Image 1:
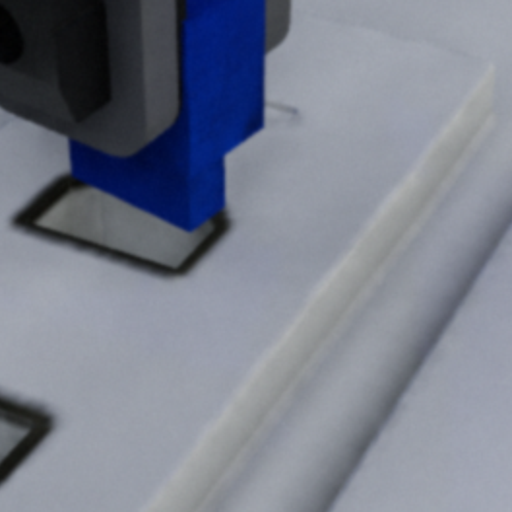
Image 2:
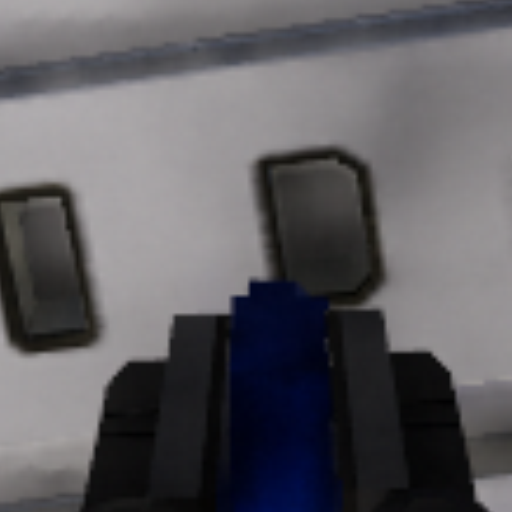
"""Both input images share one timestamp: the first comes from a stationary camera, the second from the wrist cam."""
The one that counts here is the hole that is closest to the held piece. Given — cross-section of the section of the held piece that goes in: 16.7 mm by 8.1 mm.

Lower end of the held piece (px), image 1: [153, 187]
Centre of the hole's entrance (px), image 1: [127, 217]
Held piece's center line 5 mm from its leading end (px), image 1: [152, 148]
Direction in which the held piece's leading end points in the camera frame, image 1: [-0.03, 0.85, 0.52]
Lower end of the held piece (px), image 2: [277, 339]
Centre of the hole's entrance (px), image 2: [321, 231]
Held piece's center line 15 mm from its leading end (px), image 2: [279, 404]
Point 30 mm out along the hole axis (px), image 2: [328, 349]
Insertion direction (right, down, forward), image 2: [-0.04, -0.25, 0.97]
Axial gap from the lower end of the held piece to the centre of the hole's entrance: 11.3 mm
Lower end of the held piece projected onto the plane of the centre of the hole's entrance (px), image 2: [277, 295]
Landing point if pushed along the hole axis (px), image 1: [157, 271]
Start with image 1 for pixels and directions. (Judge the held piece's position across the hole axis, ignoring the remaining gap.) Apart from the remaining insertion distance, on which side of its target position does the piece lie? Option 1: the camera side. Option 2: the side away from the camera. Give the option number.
1
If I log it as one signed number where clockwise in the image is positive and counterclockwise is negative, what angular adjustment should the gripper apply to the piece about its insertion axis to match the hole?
-10°
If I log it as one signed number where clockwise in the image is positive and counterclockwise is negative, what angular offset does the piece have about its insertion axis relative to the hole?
10°
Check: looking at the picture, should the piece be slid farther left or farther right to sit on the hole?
Farther left
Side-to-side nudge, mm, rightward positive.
-3.1 mm
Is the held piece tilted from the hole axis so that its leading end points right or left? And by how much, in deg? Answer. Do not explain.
0°
